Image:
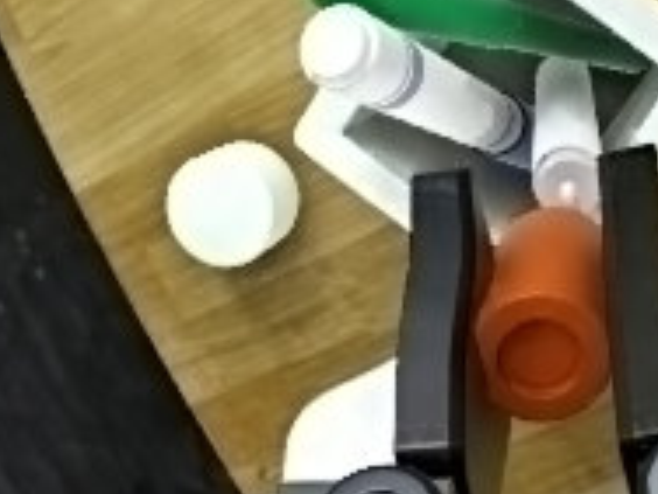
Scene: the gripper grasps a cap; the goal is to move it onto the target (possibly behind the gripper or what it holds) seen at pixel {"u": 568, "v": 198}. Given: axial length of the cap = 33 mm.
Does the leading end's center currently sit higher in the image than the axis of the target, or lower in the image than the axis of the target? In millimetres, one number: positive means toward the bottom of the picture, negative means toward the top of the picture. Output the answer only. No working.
-4.1

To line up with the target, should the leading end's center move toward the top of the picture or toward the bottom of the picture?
Down

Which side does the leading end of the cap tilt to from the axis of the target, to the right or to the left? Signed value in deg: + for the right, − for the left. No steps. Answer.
-2

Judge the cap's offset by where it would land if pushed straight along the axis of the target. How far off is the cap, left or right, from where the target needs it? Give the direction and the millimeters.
2.0 mm right

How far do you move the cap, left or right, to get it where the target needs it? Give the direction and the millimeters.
2.0 mm left
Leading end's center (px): (554, 265)
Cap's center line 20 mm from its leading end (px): (546, 317)
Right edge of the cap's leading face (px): (616, 265)
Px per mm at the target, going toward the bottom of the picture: 5.3
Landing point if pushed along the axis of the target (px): (579, 176)
